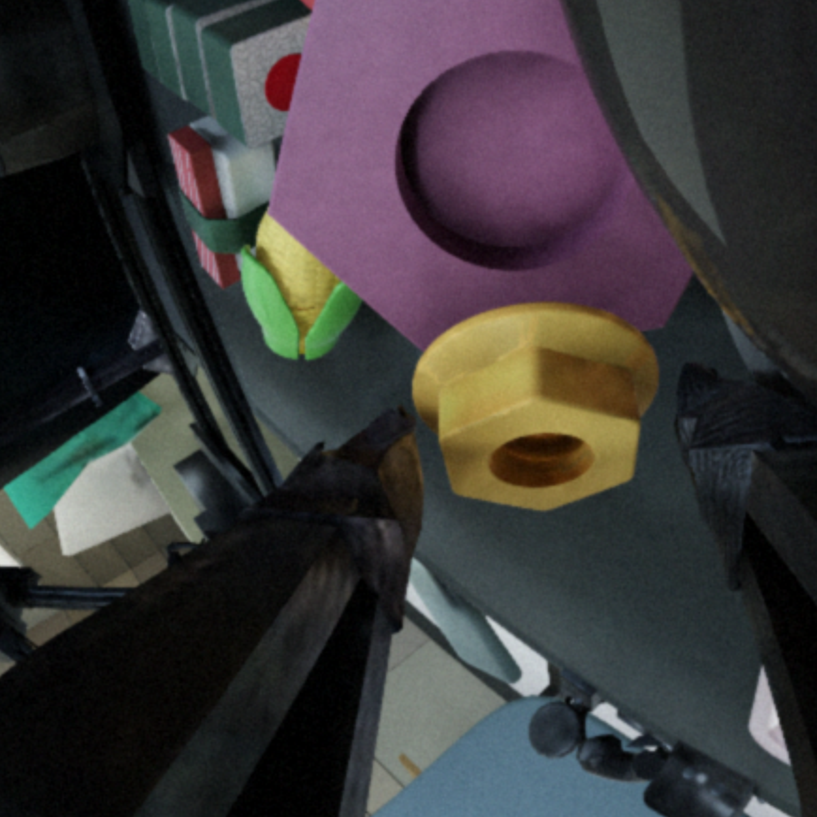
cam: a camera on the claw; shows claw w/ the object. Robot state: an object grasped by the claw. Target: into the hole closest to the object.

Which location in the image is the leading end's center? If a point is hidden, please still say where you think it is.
[535, 384]

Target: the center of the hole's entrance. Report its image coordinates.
[514, 167]

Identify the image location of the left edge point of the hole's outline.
[396, 178]

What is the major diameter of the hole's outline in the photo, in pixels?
238 px

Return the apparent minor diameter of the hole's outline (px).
218 px

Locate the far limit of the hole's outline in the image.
[523, 270]

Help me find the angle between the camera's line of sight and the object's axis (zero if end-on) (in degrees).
53 degrees

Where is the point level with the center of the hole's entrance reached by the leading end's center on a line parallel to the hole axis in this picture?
[529, 295]

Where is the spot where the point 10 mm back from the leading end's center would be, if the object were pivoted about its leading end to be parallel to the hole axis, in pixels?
[539, 434]

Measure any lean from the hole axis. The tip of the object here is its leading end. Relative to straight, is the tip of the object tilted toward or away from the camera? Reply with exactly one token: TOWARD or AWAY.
TOWARD

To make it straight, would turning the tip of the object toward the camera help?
No

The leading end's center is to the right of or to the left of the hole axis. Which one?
Right

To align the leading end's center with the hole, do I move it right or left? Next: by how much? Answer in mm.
Left, 0.6 mm

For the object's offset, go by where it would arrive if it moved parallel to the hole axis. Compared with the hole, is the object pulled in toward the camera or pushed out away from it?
Pushed out

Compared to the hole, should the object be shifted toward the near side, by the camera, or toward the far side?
Toward the near side, 23.3 mm.

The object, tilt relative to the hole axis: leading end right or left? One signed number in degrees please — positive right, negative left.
-1
